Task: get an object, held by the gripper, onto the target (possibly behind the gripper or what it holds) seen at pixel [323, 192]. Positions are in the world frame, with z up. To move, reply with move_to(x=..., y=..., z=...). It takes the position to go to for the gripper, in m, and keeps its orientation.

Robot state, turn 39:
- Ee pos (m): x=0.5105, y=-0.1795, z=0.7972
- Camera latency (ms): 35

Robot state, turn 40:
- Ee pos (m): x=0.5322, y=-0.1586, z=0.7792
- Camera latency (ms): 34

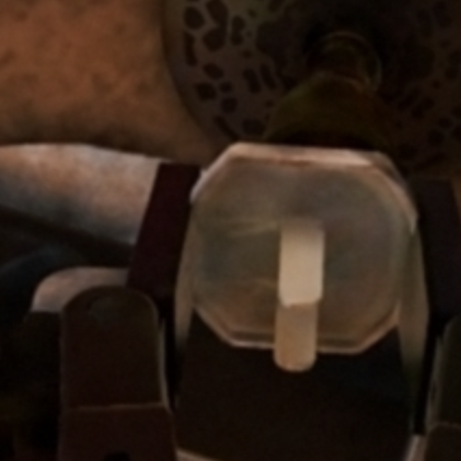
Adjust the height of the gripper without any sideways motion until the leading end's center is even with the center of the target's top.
move_to(x=0.5322, y=-0.1586, z=0.7481)
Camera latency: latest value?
34 ms
